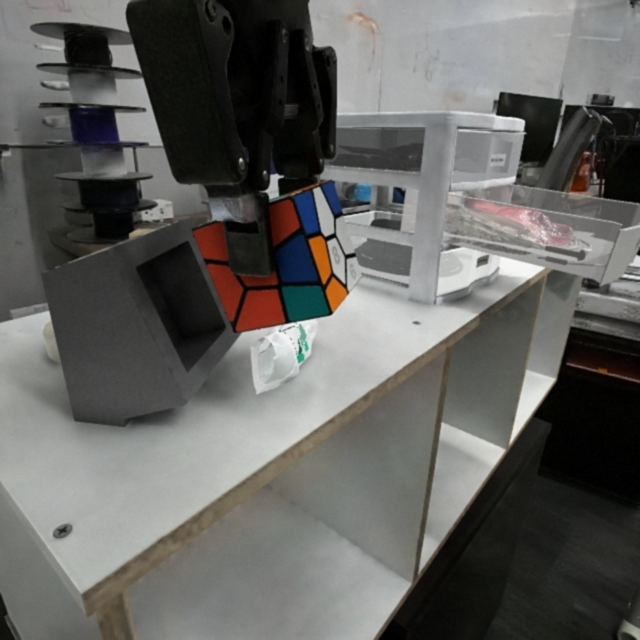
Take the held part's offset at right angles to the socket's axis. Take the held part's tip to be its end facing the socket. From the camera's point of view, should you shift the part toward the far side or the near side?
The far side
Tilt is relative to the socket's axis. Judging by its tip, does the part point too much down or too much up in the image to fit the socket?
up
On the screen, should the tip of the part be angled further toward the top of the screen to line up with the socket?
No
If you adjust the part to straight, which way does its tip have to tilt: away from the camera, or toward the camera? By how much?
Toward the camera, 10 degrees
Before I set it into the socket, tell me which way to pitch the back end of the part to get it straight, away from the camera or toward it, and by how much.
Away from the camera by 10°
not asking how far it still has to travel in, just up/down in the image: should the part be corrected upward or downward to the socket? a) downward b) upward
a
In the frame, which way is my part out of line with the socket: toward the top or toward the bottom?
top
